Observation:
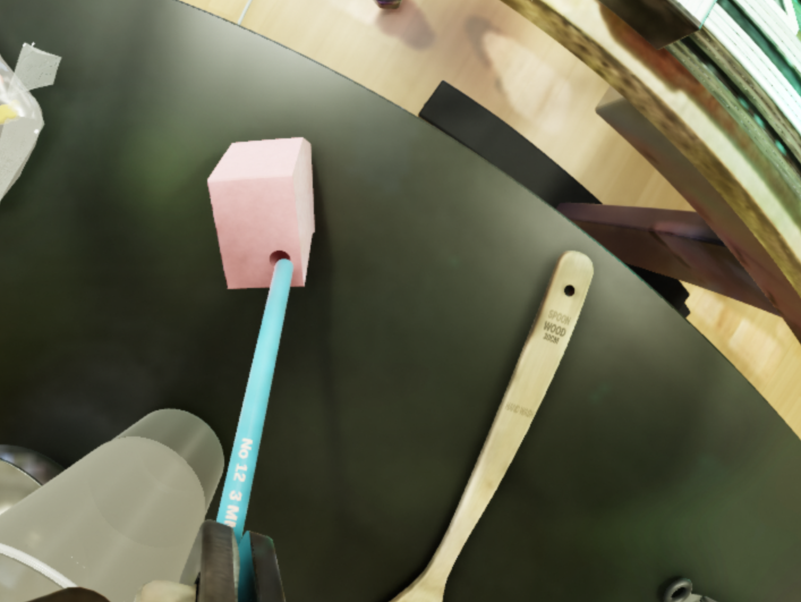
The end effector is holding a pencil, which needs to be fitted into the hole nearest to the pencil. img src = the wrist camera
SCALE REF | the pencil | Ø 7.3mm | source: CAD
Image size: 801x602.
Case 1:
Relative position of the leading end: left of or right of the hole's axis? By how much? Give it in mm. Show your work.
Leading end at [284, 265], hole at [279, 259]
Gap along the axis ≈ 4.3 mm
Pushed straight in, it lands at [285, 260]
Its miss has a component of 5.9 px right
Scale that way ≈ 2.48 px/mm
Offset = 5.9 / 2.48 = 2.4 mm
Final answer: right, 2.4 mm

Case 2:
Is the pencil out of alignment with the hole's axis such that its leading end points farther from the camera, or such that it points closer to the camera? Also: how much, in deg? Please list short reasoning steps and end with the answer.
If it were straight, the pencil would be seen about 30° from end-on
It's seen about 36° from end-on
Its rear end leans 36 - 30 = 6° farther from the camera, so its leading end points closer to the camera
Final answer: closer, 6 degrees

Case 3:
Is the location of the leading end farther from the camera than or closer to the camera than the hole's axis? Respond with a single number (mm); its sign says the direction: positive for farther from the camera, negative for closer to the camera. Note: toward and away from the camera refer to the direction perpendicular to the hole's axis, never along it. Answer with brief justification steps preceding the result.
Leading end at [284, 265], hole at [279, 259]
Gap along the axis ≈ 4.3 mm
Pushed straight in, it lands at [285, 260]
Its miss has a component of 1.2 px closer to the camera
Scale that way ≈ 2.15 px/mm
Offset = 1.2 / 2.15 = 0.6 mm
Final answer: -0.6
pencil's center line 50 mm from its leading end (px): [266, 353]
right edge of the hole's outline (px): [290, 262]
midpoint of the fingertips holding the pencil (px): [224, 557]
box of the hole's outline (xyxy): [269, 250, 290, 269]
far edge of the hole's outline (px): [277, 268]
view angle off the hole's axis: 29 degrees
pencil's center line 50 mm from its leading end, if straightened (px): [268, 340]
